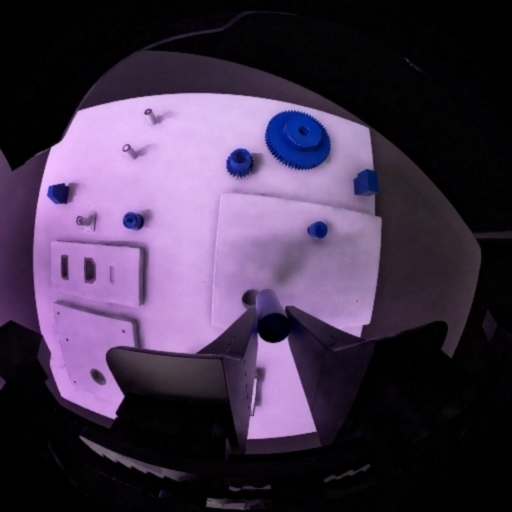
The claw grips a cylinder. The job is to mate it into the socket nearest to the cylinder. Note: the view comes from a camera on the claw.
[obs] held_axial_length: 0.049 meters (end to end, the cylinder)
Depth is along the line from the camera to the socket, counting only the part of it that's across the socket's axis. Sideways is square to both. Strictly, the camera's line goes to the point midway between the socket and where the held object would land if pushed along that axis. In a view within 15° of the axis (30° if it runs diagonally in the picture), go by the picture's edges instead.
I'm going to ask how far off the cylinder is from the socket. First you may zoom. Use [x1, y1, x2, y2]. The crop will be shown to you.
[230, 260, 330, 360]
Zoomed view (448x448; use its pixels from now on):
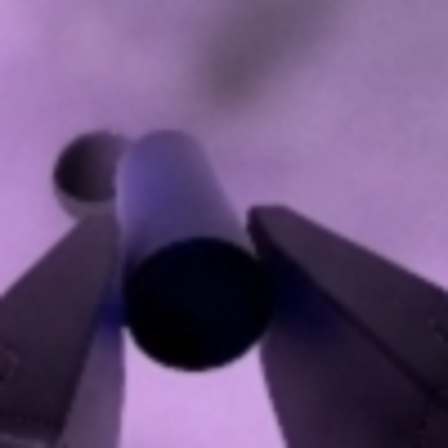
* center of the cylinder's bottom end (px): (166, 178)
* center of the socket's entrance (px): (102, 178)
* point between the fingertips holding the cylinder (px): (173, 251)
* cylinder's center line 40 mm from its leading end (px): (190, 273)
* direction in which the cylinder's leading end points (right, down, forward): [-0.01, -0.06, 1.00]
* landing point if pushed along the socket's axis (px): (148, 153)
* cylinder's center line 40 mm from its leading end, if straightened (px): (229, 266)

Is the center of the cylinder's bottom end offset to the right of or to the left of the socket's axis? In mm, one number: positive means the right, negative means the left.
9.2

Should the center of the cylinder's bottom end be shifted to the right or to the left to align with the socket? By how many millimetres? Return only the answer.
left, 9.2 mm

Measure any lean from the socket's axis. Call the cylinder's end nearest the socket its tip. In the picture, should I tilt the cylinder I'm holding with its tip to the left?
Yes

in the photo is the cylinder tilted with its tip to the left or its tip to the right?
right
